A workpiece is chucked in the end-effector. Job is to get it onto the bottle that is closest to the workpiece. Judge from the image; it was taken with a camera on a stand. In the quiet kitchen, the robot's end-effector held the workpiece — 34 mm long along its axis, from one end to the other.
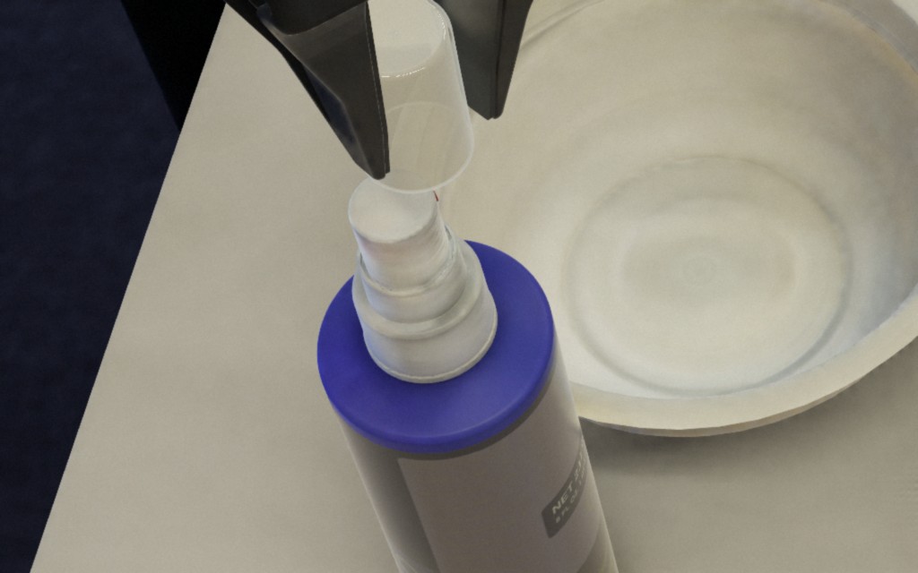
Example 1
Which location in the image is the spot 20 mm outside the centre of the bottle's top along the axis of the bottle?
(371, 144)
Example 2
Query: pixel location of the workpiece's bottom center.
(416, 147)
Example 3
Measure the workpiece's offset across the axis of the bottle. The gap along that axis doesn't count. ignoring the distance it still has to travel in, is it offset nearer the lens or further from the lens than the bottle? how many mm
further from the lens, 1.7 mm
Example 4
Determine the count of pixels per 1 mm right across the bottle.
5.1
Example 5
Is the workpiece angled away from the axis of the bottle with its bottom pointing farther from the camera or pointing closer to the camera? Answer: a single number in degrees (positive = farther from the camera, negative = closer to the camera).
-1.5
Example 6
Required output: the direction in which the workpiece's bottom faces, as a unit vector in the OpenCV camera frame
[0.12, 0.57, 0.82]
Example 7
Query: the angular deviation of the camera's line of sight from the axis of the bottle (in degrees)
35.8°
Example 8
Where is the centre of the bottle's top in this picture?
(391, 203)
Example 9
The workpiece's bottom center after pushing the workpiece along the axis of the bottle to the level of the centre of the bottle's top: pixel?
(428, 184)
